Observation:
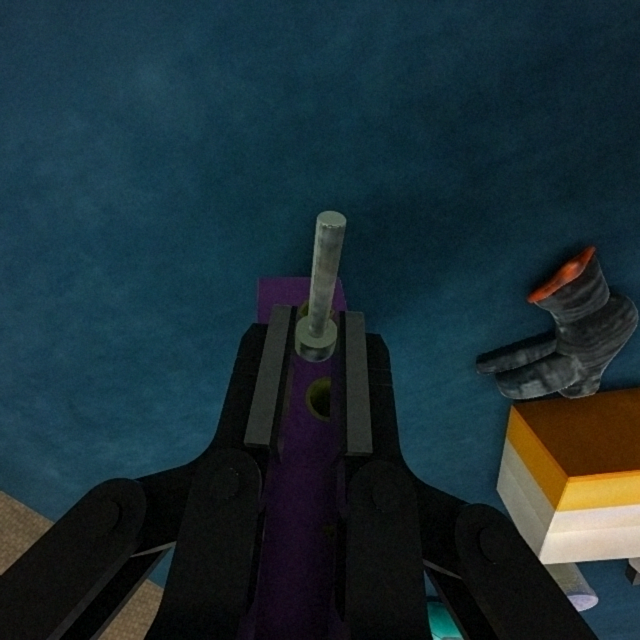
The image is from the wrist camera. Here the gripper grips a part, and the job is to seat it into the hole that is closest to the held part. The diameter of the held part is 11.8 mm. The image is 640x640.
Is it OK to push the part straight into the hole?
Not yet. Move the part 8 mm right and 1 mm toward the camera. Then slide it straight in.
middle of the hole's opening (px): [329, 398]
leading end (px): [314, 345]
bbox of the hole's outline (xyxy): [310, 381, 348, 417]
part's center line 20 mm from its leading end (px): [321, 298]
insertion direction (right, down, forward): [-0.09, 0.64, 0.76]
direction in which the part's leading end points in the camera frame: [-0.09, 0.64, 0.76]
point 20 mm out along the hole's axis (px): [336, 371]

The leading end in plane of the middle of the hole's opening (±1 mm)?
no
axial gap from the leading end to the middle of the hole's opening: 30 mm
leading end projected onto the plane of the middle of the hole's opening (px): [308, 391]
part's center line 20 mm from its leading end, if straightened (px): [321, 299]
